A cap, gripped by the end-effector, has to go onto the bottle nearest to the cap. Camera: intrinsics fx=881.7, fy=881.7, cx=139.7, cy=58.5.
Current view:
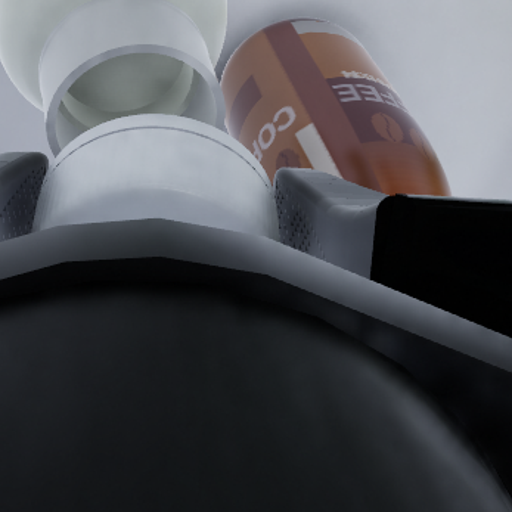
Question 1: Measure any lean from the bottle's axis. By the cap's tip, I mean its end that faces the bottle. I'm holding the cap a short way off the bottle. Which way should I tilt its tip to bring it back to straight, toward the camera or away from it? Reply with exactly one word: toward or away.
toward
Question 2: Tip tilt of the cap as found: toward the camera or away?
As found, the tip is tilted 6° away from the camera.
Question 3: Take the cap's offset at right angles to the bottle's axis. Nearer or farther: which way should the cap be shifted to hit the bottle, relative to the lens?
Nearer
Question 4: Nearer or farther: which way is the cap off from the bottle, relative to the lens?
Farther
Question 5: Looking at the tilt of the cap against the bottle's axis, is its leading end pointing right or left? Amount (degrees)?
10° right
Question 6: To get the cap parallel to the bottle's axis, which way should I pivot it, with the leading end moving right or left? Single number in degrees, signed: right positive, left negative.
-10
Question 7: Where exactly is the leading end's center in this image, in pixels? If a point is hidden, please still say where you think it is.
[156, 215]
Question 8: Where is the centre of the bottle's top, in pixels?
[136, 122]
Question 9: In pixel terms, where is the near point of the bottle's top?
[118, 46]
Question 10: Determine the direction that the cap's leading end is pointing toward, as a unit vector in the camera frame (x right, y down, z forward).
[0.06, -0.46, 0.89]
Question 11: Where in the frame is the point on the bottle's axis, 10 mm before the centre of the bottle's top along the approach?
[144, 155]
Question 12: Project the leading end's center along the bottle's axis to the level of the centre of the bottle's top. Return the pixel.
[137, 134]
